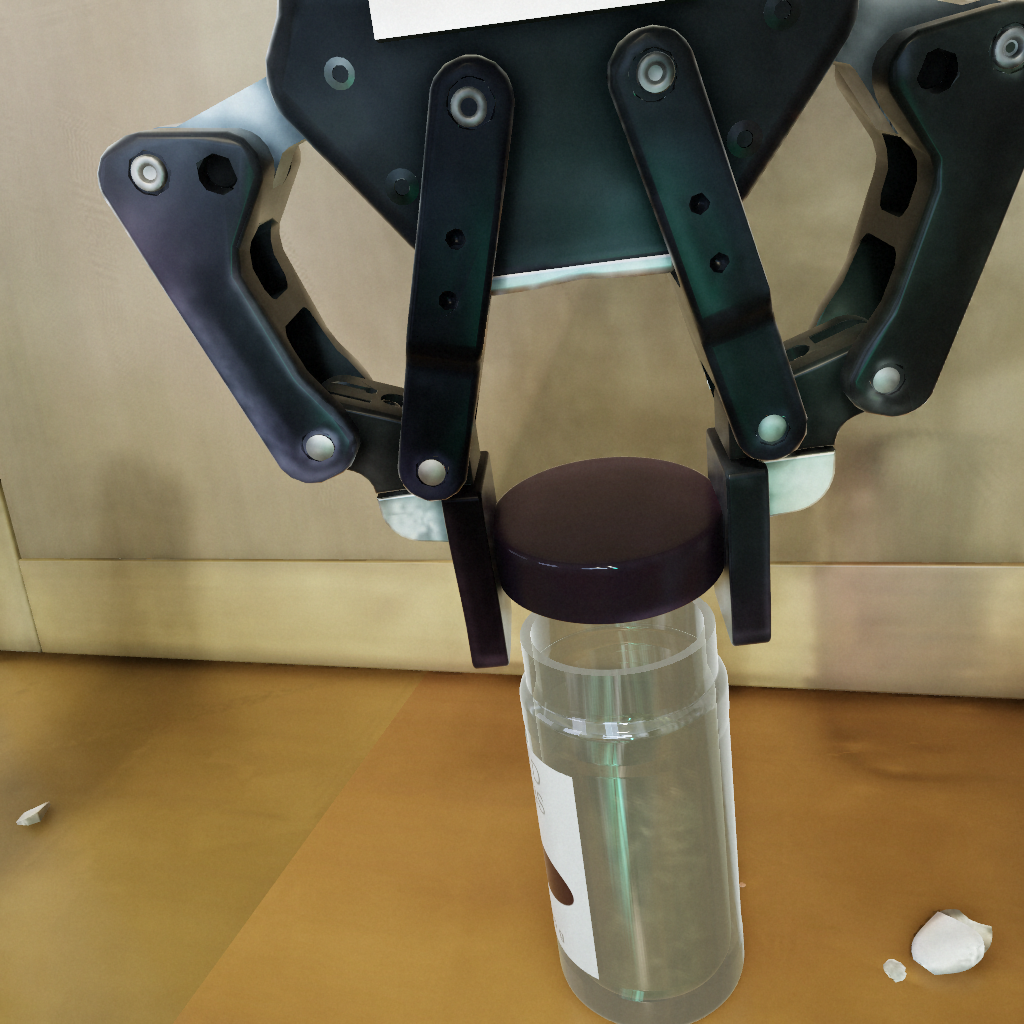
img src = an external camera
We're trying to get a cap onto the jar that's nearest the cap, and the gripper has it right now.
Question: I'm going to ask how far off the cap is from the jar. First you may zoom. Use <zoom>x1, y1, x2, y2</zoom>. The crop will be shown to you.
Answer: <zoom>410, 450, 750, 790</zoom>
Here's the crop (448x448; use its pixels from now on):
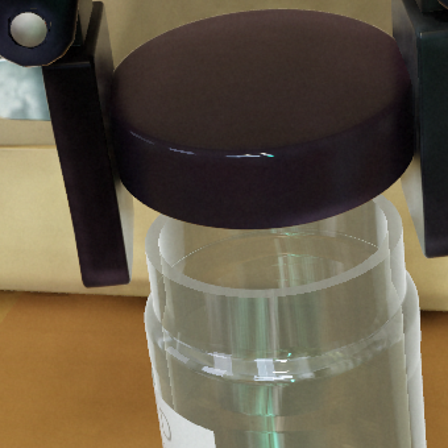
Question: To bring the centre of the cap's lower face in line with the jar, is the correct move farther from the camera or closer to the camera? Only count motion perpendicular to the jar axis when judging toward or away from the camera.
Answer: closer
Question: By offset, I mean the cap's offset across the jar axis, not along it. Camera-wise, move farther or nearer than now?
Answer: Nearer
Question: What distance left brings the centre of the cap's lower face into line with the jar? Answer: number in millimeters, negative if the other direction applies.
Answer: 0.1
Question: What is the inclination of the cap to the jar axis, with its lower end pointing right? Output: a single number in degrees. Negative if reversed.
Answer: 0
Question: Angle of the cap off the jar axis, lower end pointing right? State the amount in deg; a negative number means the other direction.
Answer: 0
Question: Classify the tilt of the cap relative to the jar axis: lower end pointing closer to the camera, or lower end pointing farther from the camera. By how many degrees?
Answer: farther, 7°
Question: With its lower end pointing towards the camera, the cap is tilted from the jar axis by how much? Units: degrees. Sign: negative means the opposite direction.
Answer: -7
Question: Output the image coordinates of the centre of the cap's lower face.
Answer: x=263, y=144
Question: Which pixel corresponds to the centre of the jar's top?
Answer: x=271, y=229
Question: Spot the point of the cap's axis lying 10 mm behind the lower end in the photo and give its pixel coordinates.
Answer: x=257, y=84
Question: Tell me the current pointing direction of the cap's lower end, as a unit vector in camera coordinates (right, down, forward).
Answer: [0.13, 0.88, 0.46]
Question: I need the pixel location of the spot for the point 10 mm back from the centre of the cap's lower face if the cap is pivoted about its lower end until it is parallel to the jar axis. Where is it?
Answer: x=256, y=81
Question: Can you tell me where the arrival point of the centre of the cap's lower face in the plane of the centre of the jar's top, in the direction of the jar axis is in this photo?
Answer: x=271, y=224
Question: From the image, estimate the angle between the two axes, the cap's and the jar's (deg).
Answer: 7°
